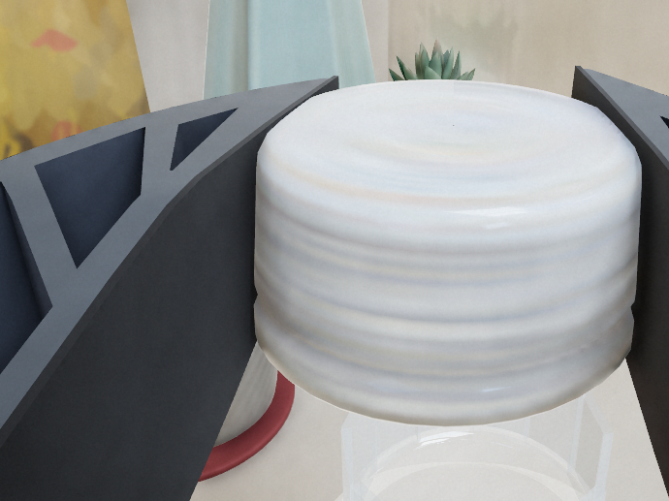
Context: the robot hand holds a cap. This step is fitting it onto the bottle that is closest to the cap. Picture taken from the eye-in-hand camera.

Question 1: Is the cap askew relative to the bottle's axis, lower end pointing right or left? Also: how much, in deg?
0°
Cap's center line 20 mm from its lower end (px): [453, 132]
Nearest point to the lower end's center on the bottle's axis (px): [487, 275]
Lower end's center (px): [447, 303]
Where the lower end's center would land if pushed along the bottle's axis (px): [442, 464]
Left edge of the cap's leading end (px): [260, 296]

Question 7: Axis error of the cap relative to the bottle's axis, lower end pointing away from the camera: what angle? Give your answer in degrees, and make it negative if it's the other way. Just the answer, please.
-6

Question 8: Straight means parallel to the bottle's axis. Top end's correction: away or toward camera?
toward
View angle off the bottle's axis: 44°

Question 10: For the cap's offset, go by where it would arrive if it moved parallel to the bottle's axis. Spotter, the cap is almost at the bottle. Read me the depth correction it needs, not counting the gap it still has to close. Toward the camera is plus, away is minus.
-5.5 mm

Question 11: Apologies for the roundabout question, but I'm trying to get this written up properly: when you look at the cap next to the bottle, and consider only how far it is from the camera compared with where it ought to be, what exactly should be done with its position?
Move it farther from the camera
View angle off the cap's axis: 58°
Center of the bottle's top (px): [478, 431]
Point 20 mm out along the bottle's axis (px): [485, 306]

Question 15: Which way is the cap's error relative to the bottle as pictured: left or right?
Left

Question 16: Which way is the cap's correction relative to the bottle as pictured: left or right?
Right
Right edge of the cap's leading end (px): [633, 310]
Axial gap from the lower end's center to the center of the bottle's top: 24.4 mm
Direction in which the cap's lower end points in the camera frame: [-0.05, 0.95, 0.32]
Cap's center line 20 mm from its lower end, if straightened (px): [453, 139]
